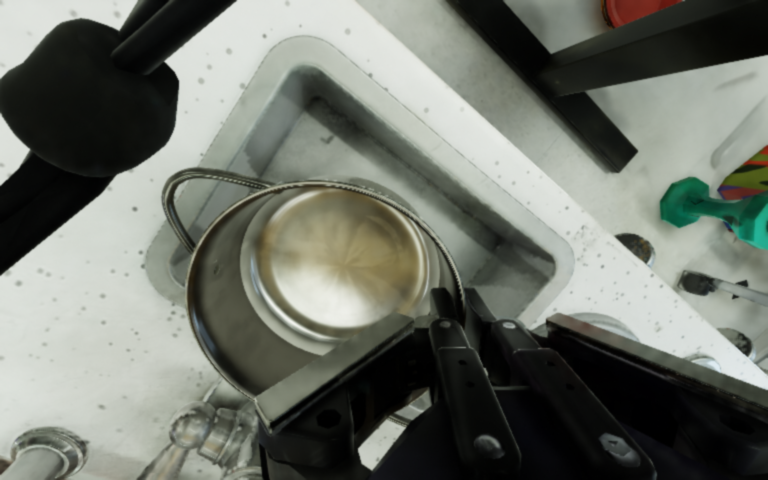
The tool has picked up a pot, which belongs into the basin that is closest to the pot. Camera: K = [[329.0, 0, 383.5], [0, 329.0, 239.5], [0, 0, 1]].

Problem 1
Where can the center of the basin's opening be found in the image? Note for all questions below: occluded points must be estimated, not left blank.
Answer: [378, 269]
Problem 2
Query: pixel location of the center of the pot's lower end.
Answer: [343, 265]
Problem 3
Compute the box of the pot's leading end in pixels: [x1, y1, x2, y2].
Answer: [261, 184, 424, 333]
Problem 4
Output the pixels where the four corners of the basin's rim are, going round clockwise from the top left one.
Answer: [299, 51], [564, 264], [431, 416], [160, 275]
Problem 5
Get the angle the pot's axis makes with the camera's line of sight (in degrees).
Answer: 25.4°
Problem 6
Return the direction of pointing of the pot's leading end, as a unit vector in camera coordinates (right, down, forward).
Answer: [0.02, -0.34, 0.94]
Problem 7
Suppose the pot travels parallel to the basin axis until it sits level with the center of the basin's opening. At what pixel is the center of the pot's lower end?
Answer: [342, 259]
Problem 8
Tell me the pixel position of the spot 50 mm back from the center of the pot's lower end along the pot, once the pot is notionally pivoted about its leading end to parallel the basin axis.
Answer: [344, 302]
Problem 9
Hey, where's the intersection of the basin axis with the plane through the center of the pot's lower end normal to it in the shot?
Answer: [380, 275]
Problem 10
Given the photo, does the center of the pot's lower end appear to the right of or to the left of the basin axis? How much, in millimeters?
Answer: Left, 22 mm
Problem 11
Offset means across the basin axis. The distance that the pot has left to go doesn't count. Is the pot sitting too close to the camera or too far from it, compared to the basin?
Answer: Too close
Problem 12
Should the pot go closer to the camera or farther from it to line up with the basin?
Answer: Farther
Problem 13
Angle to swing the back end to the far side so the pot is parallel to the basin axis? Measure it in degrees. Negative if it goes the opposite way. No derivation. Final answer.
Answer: -1.5
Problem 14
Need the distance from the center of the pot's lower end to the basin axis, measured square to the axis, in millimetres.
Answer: 25 mm
